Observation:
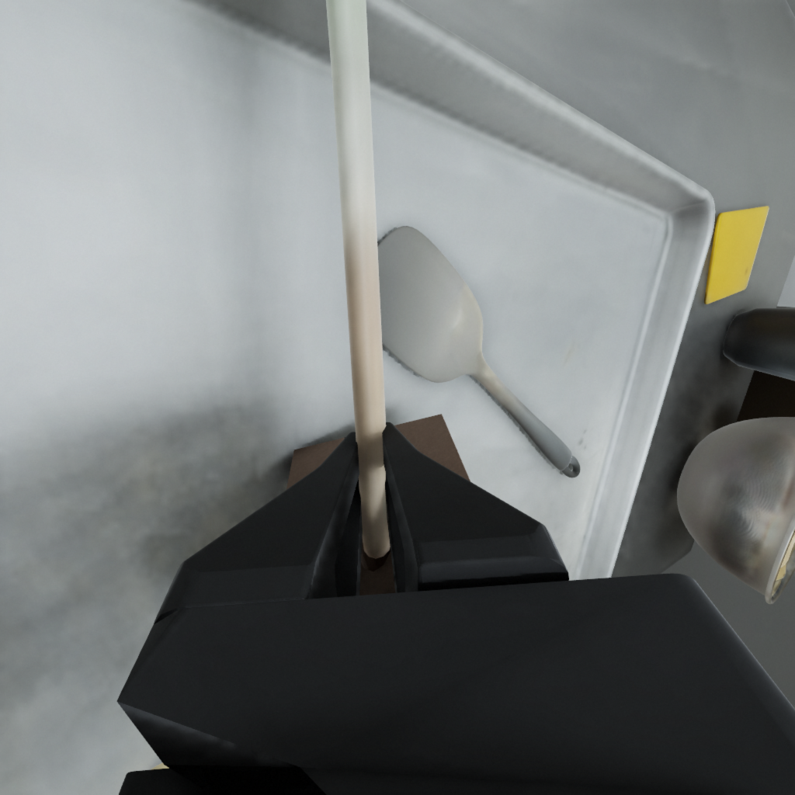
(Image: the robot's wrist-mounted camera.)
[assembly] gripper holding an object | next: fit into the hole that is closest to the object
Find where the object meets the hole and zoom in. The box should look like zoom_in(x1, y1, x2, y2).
zoom_in(90, 250, 510, 670)
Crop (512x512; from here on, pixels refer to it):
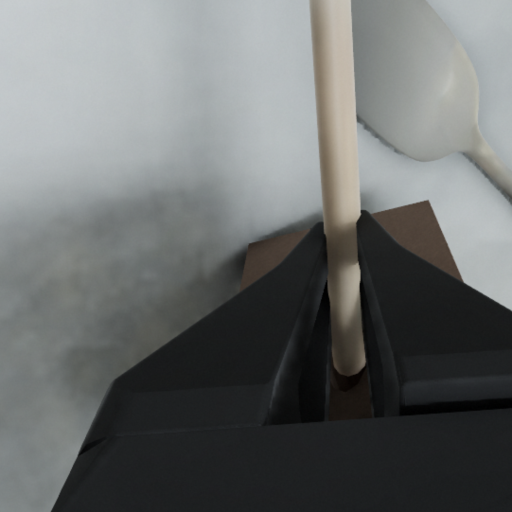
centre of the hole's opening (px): (348, 349)
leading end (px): (350, 360)
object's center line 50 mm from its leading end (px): (339, 174)
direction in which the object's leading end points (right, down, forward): [0.04, 0.97, 0.25]
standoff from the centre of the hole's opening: 1.0 mm
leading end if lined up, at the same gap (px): (347, 346)
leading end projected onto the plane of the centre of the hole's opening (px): (351, 363)
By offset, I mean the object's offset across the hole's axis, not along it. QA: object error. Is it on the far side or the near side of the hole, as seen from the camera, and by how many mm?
Near side, 5.2 mm
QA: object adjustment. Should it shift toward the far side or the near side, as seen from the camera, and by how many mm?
Far side, 5.2 mm
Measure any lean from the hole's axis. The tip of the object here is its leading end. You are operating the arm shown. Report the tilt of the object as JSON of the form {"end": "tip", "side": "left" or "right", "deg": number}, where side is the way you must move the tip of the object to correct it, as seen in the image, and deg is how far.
{"end": "tip", "side": "right", "deg": 13}
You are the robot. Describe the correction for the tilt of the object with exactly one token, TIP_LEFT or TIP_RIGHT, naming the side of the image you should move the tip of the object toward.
TIP_RIGHT
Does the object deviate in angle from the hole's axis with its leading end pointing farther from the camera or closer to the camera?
closer
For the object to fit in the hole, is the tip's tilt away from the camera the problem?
No
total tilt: 17°
